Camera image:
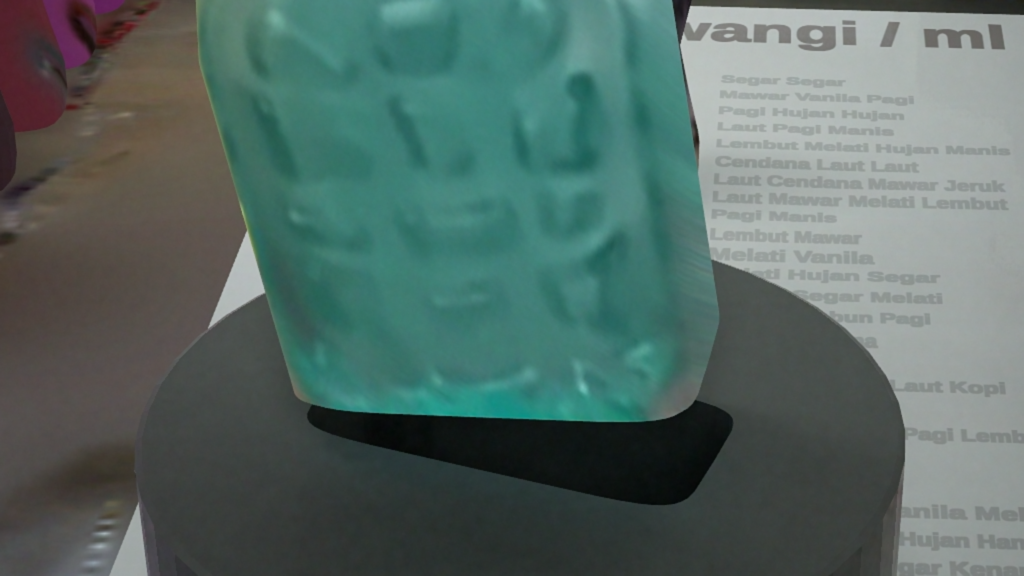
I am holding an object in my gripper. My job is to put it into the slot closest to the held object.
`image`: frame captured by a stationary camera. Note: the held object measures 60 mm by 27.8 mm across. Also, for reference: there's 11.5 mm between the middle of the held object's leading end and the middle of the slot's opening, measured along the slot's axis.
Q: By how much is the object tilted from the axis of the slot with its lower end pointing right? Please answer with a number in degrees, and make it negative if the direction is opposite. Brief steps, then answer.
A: Lower end at (507, 361)
50 mm back along its center line: (443, 69)
If it were straight, that would be at (498, 45)
The difference has a component of 55.5 px left
At about 7.53 px/mm, that's 55.5 / 7.53 = 7.4 mm
Its tail end leans asin(7.4 / 50) = 9° that way, so its lower end points right
Answer: 9

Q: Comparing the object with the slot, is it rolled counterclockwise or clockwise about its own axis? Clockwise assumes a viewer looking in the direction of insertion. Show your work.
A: Across its lower end, its midline runs from (316, 354) to (709, 367)
Matched to the slot, that would run from (326, 337) to (701, 386)
So it's rolled about 8° counterclockwise
Answer: counterclockwise

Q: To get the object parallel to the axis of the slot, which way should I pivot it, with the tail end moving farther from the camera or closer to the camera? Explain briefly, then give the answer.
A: If it were straight, the object would be seen about 58° from end-on
It's seen about 52° from end-on
Its tail end leans 58 - 52 = 6° closer to the camera, so its lower end points farther from the camera
Answer: farther

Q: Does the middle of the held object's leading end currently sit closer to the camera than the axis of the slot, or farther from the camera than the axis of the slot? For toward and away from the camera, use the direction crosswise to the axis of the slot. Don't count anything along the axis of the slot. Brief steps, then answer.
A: Lower end at (507, 361), slot at (519, 418)
Gap along the axis ≈ 11.5 mm
Pushed straight in, it lands at (509, 427)
Its miss has a component of 9.1 px closer to the camera
Scale that way ≈ 3.8 px/mm
Offset = 9.1 / 3.8 = 2.4 mm
Answer: closer

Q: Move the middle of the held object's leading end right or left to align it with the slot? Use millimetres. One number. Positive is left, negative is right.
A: -1.4

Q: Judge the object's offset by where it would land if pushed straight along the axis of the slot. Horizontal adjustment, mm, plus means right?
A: 1.4 mm

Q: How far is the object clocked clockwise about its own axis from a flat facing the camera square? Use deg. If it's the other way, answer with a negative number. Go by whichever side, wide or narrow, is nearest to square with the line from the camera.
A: 23
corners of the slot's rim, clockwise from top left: (376, 331), (745, 409), (680, 515), (291, 426)
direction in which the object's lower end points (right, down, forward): [0.17, 0.79, 0.59]
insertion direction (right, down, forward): [0.02, 0.86, 0.51]
